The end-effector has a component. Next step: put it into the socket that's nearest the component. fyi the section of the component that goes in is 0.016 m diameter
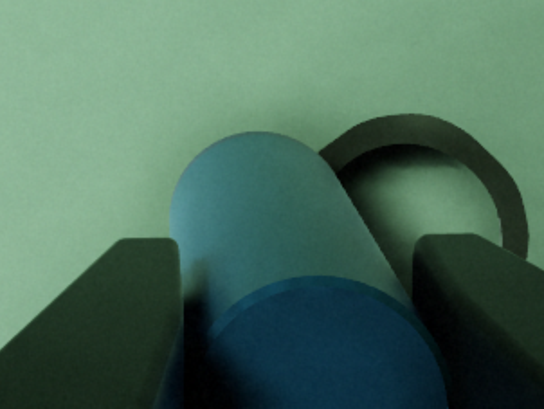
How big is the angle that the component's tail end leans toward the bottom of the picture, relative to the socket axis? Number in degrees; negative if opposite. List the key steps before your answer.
Leading end at (258, 218)
30 mm back along its center line: (288, 314)
If it were straight, that would be at (210, 264)
The difference has a component of 49.7 px toward the bottom of the picture
At about 14.4 px/mm, that's 49.7 / 14.4 = 3.5 mm
Its tail end leans asin(3.5 / 30) = 7° that way, so its leading end points toward the top of the picture
Final answer: 7

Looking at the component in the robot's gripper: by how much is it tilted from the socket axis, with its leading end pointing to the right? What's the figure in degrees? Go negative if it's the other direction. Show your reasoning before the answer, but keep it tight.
Leading end at (258, 218)
30 mm back along its center line: (288, 314)
If it were straight, that would be at (210, 264)
The difference has a component of 76.7 px to the right
At about 14.05 px/mm, that's 76.7 / 14.05 = 5.5 mm
Its tail end leans asin(5.5 / 30) = 11° that way, so its leading end points to the left
Final answer: -11

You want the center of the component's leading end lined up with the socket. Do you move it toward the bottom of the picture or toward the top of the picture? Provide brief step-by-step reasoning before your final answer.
Leading end at (258, 218), socket at (406, 238)
Gap along the axis ≈ 5.7 mm
Pushed straight in, it lands at (264, 212)
Its miss has a component of 22.8 px toward the top of the picture
Scale that way ≈ 10.98 px/mm
Offset = 22.8 / 10.98 = 2.1 mm
Final answer: down
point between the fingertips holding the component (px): (275, 313)
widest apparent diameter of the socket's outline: 194 px
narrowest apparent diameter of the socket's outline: 184 px
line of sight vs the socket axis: 7 deg
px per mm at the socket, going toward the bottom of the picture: 11.1
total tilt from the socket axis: 12 deg
